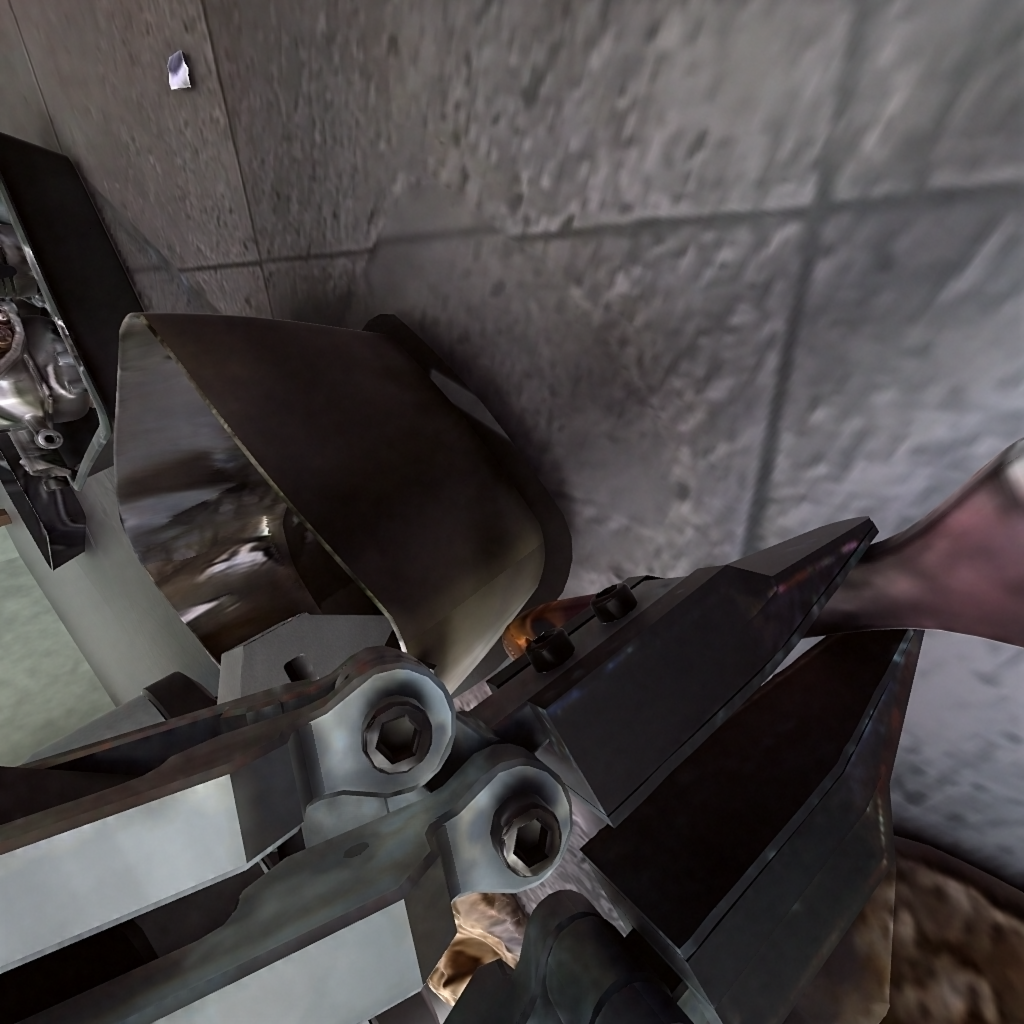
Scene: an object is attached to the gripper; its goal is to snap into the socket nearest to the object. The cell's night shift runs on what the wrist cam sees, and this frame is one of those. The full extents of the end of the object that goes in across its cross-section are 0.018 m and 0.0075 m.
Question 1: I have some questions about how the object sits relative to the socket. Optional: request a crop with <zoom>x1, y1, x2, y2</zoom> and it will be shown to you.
<zoom>270, 490, 600, 820</zoom>
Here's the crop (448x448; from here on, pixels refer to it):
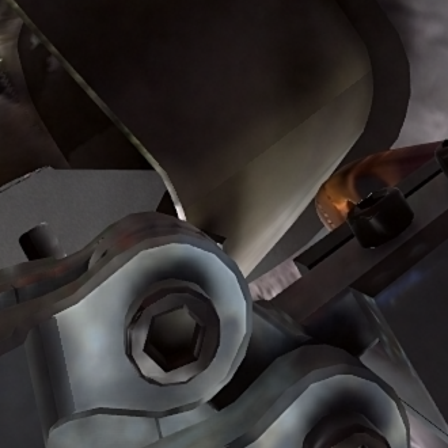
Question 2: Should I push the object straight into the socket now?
Not yet. Swing the object's rear end 7 degrees to the far side, pivoting on its leading end. Move the object 3.1 mm to the near side. Then guide it straight in.
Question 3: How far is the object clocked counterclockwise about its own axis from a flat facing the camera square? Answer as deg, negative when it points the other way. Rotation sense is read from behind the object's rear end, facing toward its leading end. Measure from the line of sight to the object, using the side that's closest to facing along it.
+26
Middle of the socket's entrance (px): (45, 254)
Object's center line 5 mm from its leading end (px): (341, 207)
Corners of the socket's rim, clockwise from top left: (16, 238), (46, 219), (74, 270), (45, 290)
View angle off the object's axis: 33 degrees
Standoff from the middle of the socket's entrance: 172.7 mm
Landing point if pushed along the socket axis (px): (53, 253)
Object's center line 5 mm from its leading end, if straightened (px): (344, 207)
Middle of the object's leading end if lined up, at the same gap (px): (318, 210)
